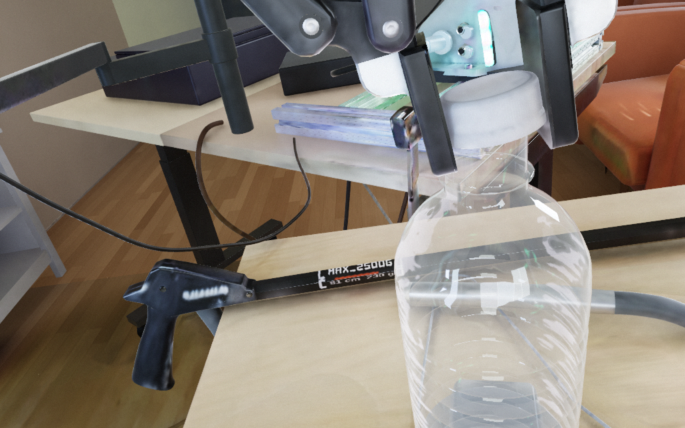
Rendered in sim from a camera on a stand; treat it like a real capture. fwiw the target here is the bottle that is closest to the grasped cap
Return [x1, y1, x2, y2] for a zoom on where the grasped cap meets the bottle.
[400, 50, 590, 240]
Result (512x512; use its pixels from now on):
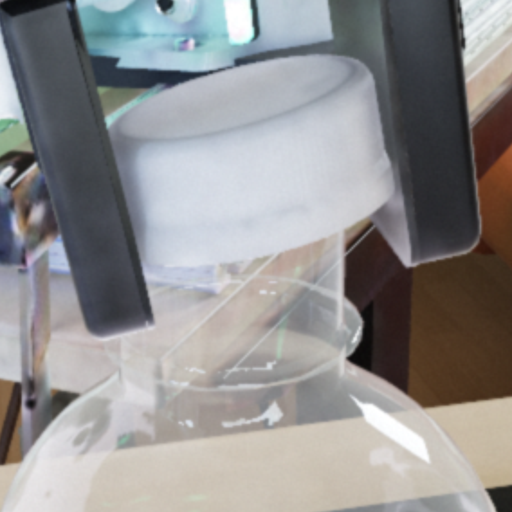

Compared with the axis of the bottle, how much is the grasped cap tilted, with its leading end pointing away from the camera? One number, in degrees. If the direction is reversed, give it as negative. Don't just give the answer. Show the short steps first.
If it were straight, the grasped cap would be seen about 69° from end-on
It's seen about 71° from end-on
Its back end leans 71 - 69 = 2° further from the camera, so its leading end points nearer to the camera
Final answer: -2

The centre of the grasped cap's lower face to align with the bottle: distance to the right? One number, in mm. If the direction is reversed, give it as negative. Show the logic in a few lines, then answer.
Leading end at (251, 210), bottle at (228, 318)
Gap along the axis ≈ 12.4 mm
Pushed straight on, it lands at (253, 318)
Its miss has a component of 25.8 px to the right
Scale that way ≈ 9.55 px/mm
Offset = 25.8 / 9.55 = 2.7 mm
Final answer: -2.7

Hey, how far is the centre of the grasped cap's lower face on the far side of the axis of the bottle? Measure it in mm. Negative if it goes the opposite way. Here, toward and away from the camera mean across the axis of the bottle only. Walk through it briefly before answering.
Leading end at (251, 210), bottle at (228, 318)
Gap along the axis ≈ 12.4 mm
Pushed straight on, it lands at (253, 318)
Its miss has a component of 1.5 px nearer to the camera
Scale that way ≈ 3.88 px/mm
Offset = 1.5 / 3.88 = 0.4 mm
Final answer: -0.4
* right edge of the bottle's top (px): (363, 312)
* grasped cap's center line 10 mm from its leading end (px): (233, 118)
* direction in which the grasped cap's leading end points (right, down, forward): [0.31, 0.86, 0.40]
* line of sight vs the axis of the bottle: 65°
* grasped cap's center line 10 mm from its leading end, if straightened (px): (250, 116)
